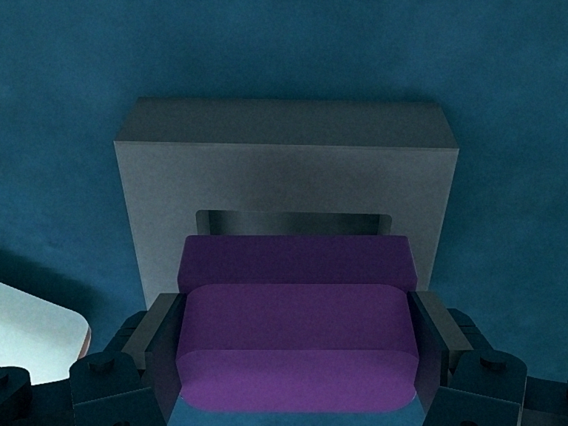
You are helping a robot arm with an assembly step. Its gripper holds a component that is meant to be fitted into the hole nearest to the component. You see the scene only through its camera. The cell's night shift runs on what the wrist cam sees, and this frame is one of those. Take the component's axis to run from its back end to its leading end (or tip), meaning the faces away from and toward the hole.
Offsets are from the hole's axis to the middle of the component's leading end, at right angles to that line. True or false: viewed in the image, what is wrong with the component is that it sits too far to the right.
True
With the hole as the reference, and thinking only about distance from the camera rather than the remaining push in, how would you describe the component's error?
Closer to the camera than the target
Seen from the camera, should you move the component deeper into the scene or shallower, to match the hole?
Deeper
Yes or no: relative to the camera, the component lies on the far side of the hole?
No
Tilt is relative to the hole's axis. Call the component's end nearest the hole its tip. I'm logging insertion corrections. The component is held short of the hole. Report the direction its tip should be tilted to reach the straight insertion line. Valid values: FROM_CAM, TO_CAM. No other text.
FROM_CAM
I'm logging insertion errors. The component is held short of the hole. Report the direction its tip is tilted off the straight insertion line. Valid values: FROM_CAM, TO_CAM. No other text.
TO_CAM
